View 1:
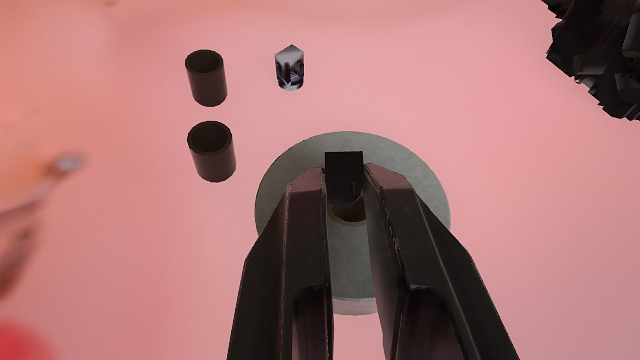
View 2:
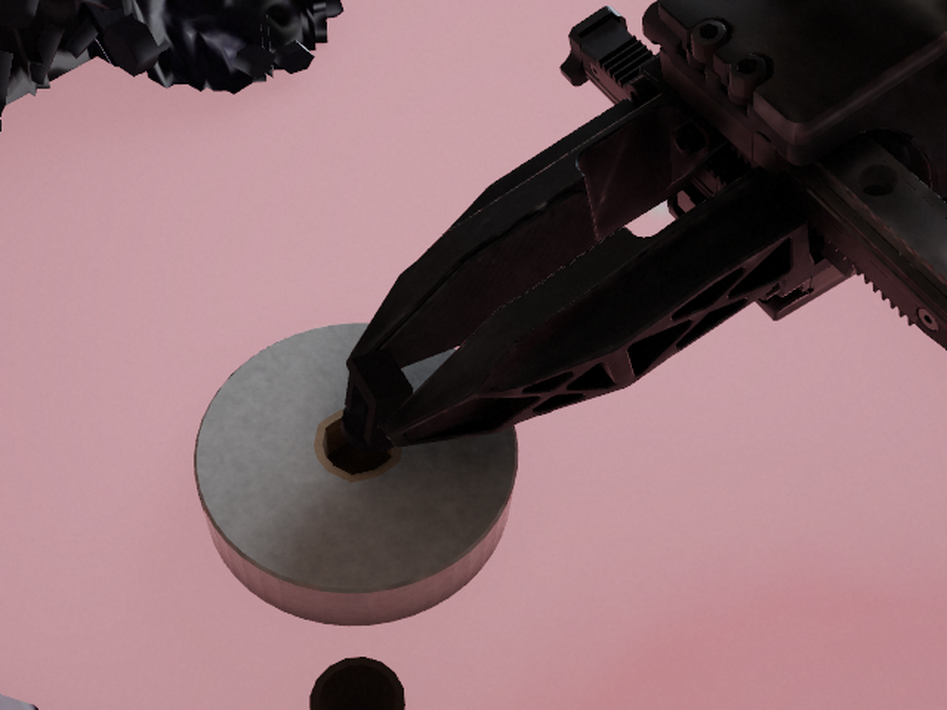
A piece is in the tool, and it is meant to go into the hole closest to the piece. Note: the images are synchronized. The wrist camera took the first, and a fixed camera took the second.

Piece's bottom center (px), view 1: (341, 190)
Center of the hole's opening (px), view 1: (352, 203)
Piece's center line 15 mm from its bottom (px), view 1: (344, 164)
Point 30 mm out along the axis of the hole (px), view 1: (362, 141)
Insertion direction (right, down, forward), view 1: [-0.01, 0.57, 0.82]
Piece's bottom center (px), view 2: (372, 428)
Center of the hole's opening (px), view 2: (358, 442)
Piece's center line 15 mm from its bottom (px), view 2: (381, 377)
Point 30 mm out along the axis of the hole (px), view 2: (354, 342)
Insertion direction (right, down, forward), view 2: [-0.07, 0.63, 0.78]
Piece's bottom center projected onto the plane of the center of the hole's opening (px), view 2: (372, 455)
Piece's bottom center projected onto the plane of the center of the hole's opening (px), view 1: (339, 206)
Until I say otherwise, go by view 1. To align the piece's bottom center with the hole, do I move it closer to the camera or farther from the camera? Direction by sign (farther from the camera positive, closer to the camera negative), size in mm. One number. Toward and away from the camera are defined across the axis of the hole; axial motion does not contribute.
1.7
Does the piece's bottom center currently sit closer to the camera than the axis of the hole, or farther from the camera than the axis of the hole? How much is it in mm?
Closer, 1.7 mm
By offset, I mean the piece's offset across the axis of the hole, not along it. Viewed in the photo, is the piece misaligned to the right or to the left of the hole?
Left
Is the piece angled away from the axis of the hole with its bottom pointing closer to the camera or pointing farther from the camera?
Farther
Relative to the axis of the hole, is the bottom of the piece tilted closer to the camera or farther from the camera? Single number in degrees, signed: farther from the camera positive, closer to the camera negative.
7
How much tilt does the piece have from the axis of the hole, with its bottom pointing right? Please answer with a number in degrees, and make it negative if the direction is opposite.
0
